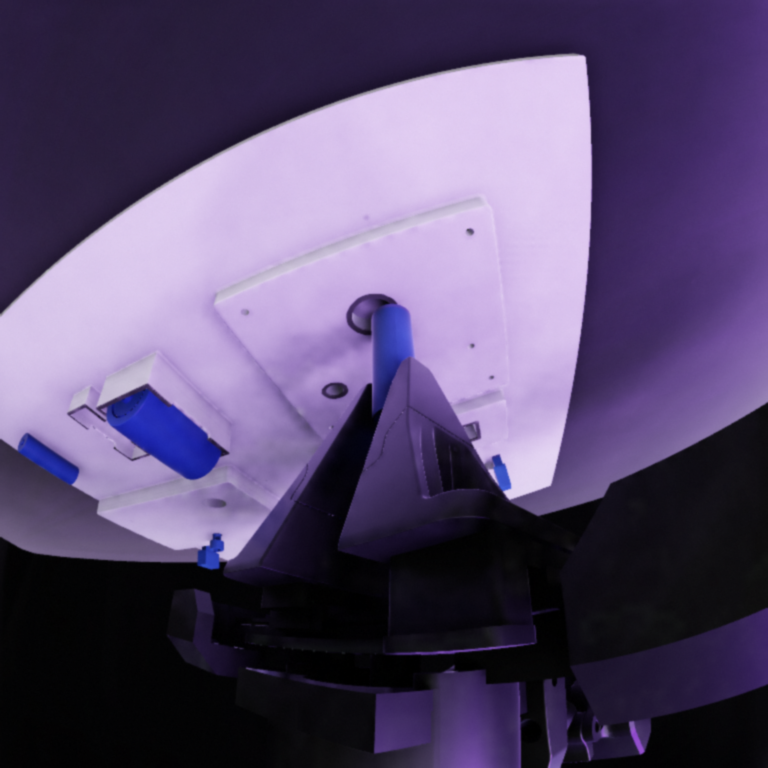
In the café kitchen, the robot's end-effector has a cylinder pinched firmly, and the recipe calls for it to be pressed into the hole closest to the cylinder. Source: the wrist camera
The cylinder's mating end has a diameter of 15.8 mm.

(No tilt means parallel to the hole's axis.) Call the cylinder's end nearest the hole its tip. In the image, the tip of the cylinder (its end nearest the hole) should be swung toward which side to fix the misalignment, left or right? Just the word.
left

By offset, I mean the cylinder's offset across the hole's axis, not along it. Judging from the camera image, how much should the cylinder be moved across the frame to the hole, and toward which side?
7 mm toward the left

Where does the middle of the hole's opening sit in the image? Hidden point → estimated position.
(373,315)

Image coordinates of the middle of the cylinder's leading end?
(391,318)

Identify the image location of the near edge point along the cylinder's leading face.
(387,303)

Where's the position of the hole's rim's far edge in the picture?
(377,330)

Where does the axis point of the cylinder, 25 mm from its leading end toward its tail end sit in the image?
(394,364)

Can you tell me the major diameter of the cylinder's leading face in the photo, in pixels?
39 px

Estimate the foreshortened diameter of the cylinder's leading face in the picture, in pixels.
29 px

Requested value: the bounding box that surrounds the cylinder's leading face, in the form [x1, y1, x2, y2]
[371, 303, 410, 332]

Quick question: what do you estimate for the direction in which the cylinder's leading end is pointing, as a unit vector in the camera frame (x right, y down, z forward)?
[-0.03, -0.78, 0.63]

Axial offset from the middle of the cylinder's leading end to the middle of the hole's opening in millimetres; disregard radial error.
3 mm

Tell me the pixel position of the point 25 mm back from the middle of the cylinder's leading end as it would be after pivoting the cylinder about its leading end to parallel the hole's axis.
(403,363)

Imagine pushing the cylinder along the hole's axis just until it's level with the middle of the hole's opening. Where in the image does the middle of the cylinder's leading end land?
(389,313)

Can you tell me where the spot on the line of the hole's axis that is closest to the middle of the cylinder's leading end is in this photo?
(374,320)
